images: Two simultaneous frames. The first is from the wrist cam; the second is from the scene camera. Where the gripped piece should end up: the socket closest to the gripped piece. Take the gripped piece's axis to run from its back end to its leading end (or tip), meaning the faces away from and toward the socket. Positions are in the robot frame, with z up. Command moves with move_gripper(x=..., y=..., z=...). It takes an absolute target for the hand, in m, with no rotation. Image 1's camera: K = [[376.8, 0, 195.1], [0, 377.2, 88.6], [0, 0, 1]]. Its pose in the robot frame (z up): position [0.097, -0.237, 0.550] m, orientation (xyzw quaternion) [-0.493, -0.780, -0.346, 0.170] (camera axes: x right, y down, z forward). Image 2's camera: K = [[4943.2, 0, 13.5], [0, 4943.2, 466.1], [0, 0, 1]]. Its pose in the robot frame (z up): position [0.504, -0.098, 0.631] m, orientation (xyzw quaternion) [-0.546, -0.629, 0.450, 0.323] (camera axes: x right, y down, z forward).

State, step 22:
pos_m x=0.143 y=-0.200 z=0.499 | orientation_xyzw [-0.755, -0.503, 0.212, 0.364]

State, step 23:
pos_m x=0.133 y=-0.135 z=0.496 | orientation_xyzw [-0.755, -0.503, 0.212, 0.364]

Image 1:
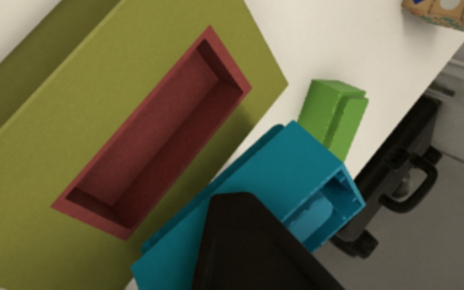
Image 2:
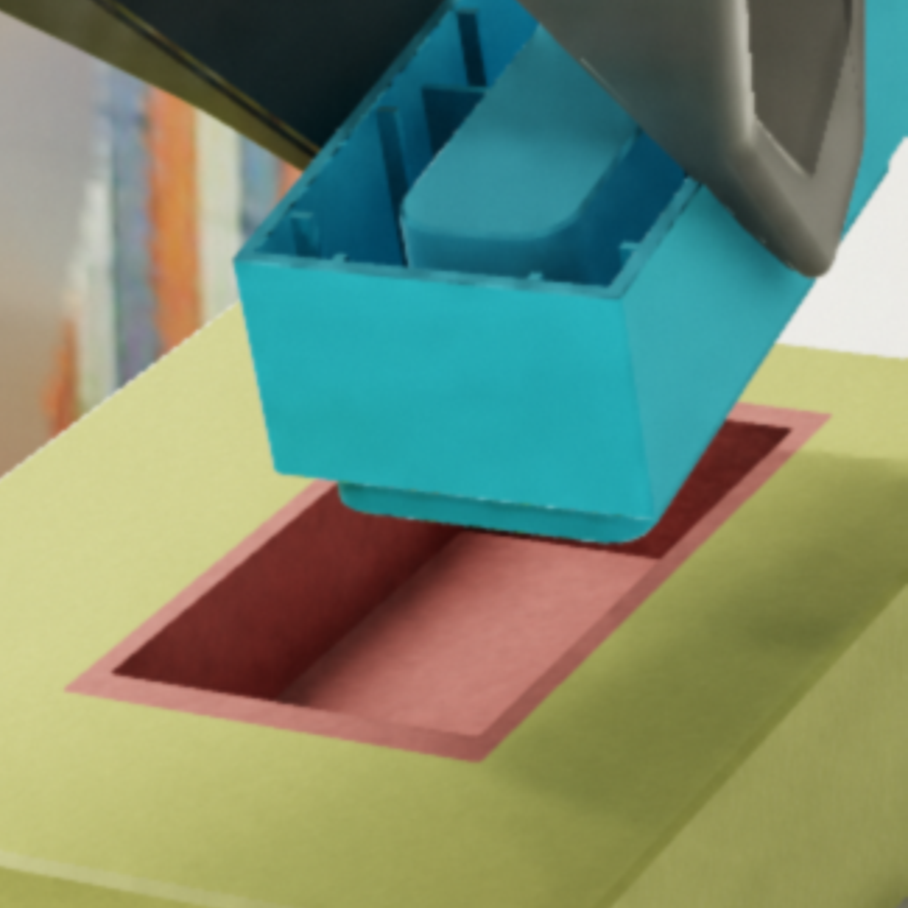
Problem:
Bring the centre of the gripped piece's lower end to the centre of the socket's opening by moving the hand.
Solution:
move_gripper(x=0.126, y=-0.150, z=0.473)
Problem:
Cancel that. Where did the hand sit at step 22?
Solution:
x=0.143 y=-0.200 z=0.499
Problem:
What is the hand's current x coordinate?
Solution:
0.133
